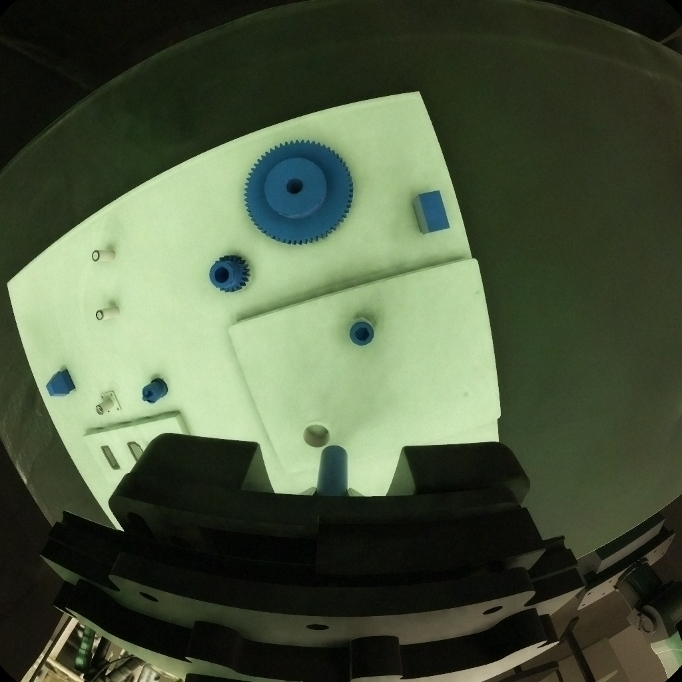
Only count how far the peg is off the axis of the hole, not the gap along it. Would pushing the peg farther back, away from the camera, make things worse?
Yes
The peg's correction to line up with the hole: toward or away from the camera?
Toward
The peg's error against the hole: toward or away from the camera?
Away
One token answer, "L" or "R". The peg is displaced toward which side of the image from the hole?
R
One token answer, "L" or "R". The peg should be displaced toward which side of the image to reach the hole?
L
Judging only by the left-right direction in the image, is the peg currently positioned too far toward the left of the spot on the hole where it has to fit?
No
